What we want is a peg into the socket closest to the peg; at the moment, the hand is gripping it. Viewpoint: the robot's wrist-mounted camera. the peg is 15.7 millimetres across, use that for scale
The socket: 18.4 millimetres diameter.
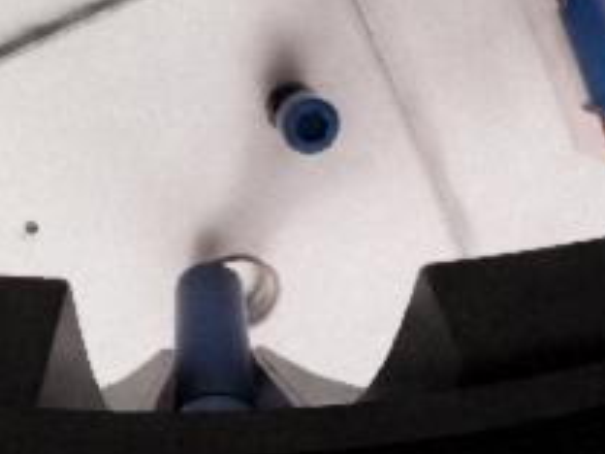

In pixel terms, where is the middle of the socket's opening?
[237, 294]
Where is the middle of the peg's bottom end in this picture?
[209, 289]
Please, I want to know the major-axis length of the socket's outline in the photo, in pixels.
76 px
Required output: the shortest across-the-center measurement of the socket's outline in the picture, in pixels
64 px
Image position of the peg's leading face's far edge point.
[220, 315]
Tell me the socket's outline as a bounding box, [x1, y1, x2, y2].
[199, 261, 274, 326]
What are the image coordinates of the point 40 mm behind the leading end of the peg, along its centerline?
[214, 395]
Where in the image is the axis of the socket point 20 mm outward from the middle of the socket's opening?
[253, 331]
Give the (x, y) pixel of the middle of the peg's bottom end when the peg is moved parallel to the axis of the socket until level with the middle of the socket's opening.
[203, 273]
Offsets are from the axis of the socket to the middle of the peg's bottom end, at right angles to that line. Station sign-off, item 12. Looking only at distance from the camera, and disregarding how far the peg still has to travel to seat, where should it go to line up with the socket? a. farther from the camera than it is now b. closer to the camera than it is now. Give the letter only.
a
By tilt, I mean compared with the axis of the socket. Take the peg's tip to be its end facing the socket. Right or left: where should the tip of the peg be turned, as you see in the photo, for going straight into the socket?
left
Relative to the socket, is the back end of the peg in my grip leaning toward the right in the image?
No
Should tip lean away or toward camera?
away
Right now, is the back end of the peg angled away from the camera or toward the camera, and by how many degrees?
Away from the camera, 3 degrees
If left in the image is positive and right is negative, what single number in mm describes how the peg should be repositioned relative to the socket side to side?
-5.7 mm
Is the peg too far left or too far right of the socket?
left
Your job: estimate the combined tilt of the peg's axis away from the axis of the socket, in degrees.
9 deg
